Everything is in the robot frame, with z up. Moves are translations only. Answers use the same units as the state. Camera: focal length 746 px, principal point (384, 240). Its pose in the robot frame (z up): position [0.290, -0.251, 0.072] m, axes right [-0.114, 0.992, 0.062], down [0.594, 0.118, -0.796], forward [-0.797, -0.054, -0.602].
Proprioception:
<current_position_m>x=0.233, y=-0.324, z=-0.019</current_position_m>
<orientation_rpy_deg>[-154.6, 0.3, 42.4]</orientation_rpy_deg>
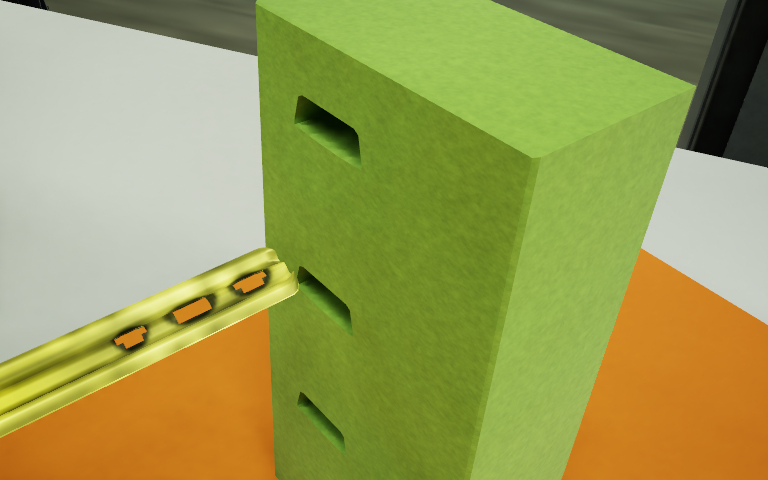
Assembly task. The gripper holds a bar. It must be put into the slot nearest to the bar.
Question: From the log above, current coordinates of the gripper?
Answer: x=0.233, y=-0.324, z=-0.019
